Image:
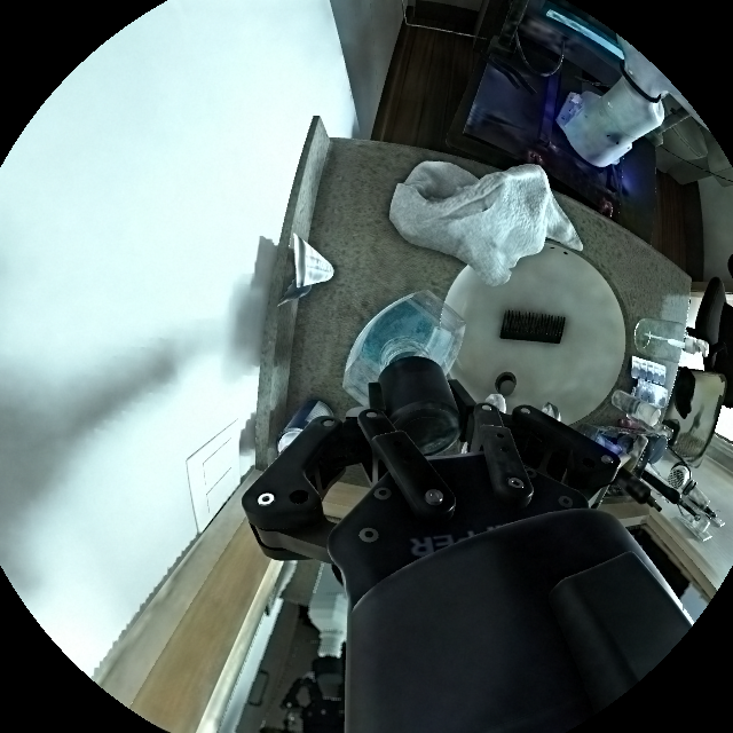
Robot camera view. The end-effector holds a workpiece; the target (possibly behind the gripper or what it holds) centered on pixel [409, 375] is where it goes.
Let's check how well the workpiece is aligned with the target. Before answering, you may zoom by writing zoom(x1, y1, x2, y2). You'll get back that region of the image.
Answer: zoom(350, 290, 490, 430)
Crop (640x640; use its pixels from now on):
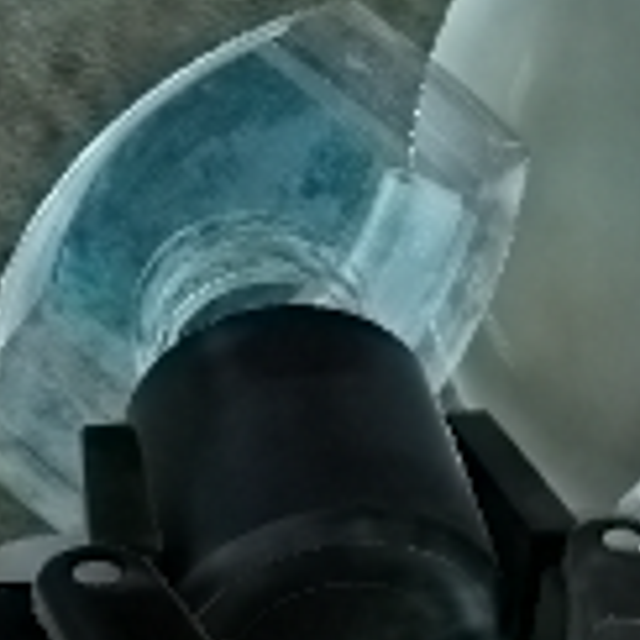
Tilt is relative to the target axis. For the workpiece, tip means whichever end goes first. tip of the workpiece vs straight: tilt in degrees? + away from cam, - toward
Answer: -21°
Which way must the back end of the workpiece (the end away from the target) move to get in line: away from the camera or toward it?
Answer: Toward it
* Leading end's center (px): (280, 435)
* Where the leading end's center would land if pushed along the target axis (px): (274, 413)
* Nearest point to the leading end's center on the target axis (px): (278, 412)
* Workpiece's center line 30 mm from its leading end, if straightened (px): (301, 509)
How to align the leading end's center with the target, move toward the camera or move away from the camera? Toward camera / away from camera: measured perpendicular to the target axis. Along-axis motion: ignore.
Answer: Toward
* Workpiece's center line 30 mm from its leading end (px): (319, 588)
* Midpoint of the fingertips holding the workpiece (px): (281, 478)
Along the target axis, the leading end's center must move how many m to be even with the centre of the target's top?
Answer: Unclear when looking along the axis: about 0.0000 to 0.0150 m. A side view would help.
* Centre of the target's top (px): (271, 392)
